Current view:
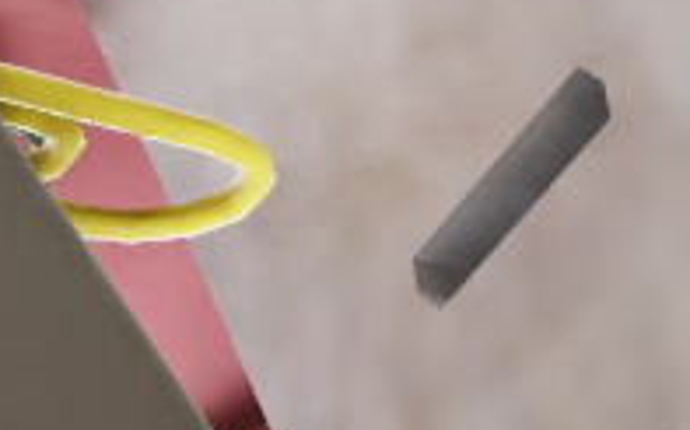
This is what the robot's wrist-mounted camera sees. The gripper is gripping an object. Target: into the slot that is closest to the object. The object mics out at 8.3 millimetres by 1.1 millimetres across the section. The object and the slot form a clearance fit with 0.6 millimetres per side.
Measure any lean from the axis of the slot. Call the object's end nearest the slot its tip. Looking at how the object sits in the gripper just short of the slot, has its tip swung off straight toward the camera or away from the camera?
Its tip has swung 2° toward the camera.
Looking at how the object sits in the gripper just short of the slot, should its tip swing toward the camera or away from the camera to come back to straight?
Its tip should swing 2° away from the camera.
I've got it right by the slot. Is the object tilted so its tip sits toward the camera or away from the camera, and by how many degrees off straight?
Tip toward the camera, 2°
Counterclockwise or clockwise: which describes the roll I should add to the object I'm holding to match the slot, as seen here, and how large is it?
Counterclockwise, 23°.
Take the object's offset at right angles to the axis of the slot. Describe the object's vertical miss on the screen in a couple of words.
Too far down
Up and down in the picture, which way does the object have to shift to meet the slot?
Up
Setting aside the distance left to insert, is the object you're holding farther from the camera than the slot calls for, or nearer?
Farther
